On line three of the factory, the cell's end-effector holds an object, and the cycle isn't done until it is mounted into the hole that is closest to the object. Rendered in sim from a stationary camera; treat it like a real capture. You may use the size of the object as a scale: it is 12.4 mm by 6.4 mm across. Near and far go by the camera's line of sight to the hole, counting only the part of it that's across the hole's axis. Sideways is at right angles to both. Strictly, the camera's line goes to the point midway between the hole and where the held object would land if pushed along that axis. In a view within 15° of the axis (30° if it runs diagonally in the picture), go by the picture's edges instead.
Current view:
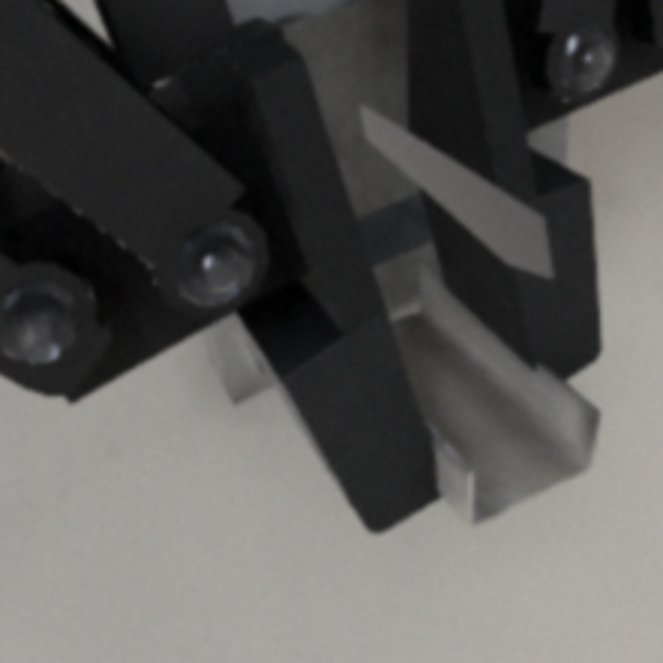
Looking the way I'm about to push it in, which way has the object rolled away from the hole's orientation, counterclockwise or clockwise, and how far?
Clockwise, 7°.

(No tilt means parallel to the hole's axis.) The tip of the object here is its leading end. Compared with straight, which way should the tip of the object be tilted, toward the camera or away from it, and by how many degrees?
Toward the camera, 6°

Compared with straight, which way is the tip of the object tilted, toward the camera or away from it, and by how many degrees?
Away from the camera, 6°

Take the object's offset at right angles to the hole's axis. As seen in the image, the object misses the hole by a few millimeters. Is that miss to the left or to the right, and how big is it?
To the left, 6 mm

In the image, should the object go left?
No

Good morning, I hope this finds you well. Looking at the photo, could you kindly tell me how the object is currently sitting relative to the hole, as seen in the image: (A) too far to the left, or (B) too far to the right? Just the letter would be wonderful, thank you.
A

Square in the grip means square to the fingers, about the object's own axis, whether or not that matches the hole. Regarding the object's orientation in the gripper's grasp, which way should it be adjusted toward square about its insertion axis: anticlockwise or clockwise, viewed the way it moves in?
Anticlockwise
